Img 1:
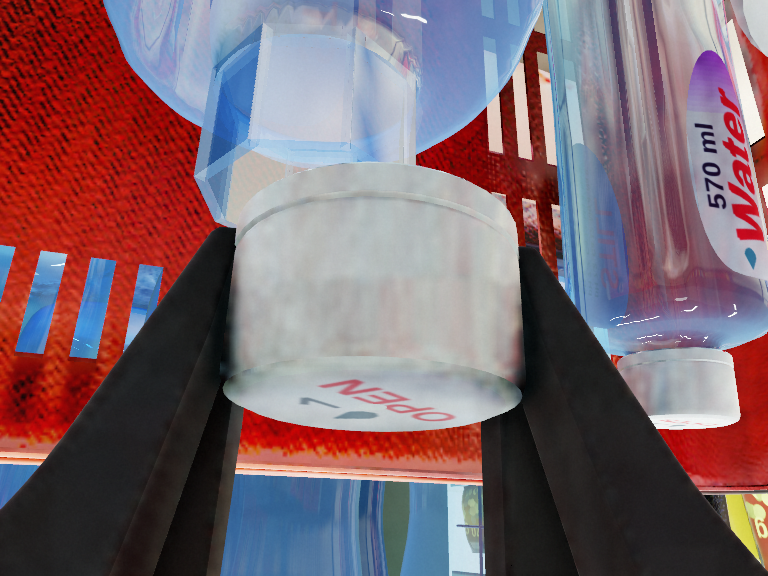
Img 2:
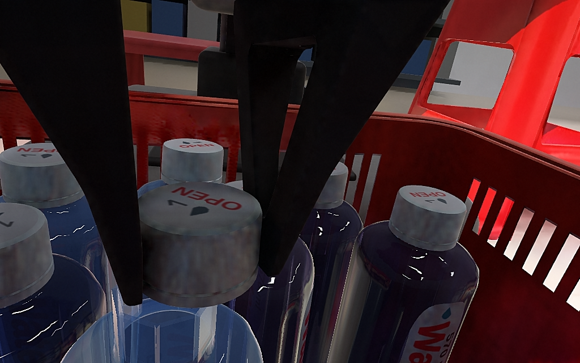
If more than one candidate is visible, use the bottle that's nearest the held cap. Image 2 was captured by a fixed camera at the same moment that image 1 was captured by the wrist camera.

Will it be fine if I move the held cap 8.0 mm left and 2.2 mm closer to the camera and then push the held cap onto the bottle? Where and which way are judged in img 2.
Yes. It's already straight, so go ahead.
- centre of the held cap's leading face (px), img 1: (377, 241)
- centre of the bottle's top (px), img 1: (308, 204)
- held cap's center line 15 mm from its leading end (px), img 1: (373, 364)
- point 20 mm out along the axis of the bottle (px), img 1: (296, 365)
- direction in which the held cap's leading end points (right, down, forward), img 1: [0.02, -0.91, 0.41]
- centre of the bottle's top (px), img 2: (166, 289)
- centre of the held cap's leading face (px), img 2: (198, 268)
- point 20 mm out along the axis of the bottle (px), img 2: (166, 222)
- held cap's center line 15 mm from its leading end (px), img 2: (199, 218)
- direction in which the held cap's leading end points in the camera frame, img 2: [-0.12, 0.93, 0.36]
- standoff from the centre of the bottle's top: 4.7 mm
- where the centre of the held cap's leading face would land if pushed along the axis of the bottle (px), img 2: (197, 282)
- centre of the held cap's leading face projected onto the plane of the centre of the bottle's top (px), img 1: (378, 206)
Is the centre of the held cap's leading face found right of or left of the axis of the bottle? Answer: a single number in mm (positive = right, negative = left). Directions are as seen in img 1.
8.3
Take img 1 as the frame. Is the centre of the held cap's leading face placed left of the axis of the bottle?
no
